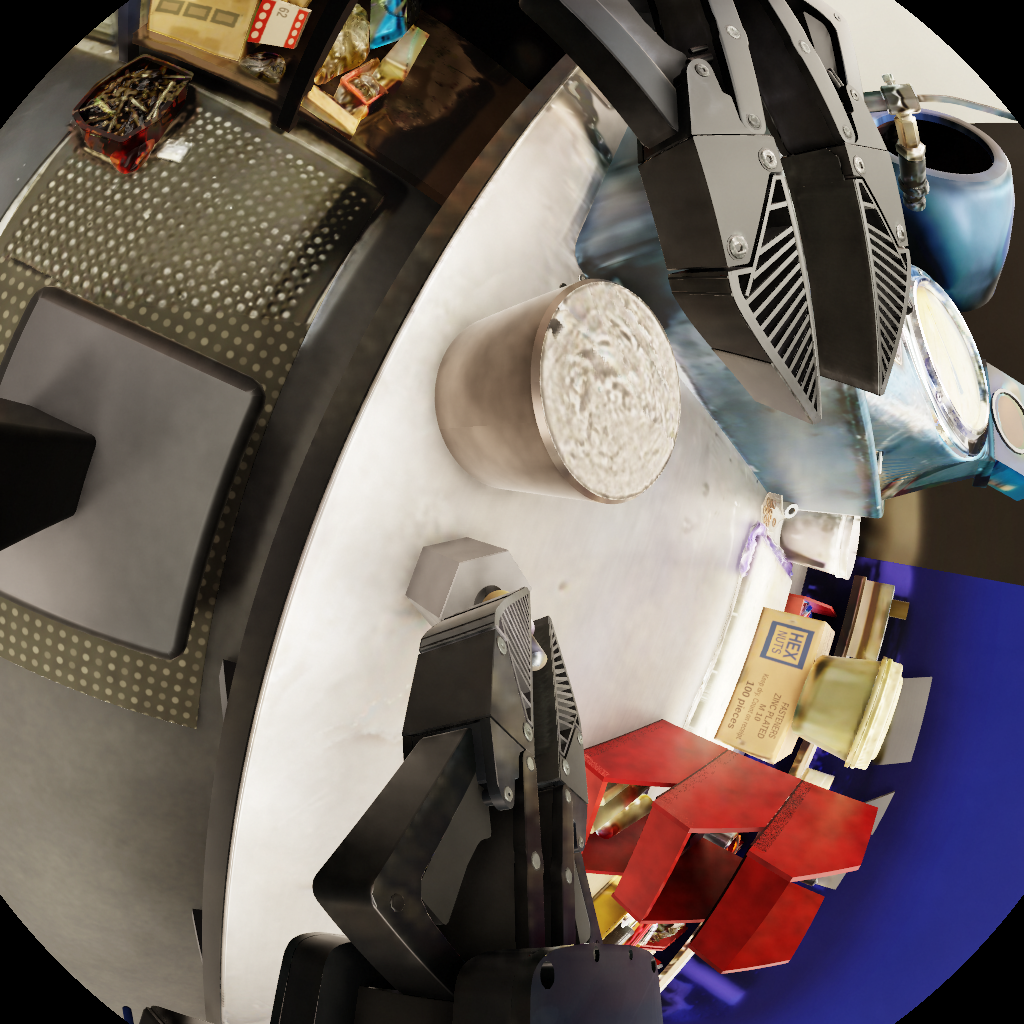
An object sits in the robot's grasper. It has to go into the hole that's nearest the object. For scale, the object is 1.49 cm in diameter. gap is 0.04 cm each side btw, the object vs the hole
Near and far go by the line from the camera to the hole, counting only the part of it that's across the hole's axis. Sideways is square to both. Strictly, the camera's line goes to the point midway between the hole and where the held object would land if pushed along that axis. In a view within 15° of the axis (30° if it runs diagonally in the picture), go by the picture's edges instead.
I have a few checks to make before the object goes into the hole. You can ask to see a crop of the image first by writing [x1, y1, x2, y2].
[420, 550, 600, 730]
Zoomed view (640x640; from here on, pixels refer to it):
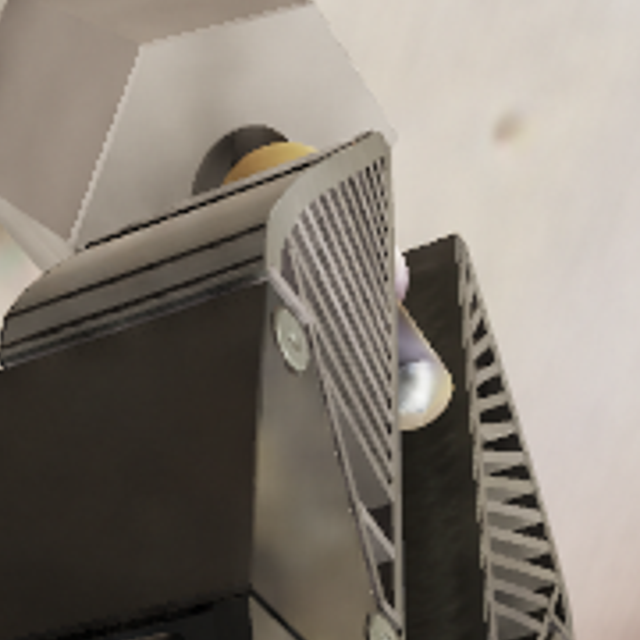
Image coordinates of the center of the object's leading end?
(278, 199)
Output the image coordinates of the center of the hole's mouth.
(246, 187)
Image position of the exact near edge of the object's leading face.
(229, 171)
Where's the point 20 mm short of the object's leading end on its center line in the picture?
(336, 284)
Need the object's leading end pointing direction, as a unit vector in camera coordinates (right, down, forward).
[-0.34, -0.27, 0.90]
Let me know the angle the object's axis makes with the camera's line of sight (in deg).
34
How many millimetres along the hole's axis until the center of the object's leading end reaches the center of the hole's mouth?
6.2 mm
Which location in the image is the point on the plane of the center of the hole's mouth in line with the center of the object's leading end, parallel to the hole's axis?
(249, 184)
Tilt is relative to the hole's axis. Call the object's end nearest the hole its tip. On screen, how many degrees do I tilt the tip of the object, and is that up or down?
16°, down
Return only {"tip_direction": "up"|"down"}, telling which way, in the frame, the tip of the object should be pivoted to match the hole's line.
{"tip_direction": "down"}
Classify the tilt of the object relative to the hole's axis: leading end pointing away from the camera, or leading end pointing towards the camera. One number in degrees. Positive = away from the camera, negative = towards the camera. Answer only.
10
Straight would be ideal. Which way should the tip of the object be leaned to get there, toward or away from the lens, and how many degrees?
Toward the lens, 10°
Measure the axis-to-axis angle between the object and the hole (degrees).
19
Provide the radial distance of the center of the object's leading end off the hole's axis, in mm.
0.5
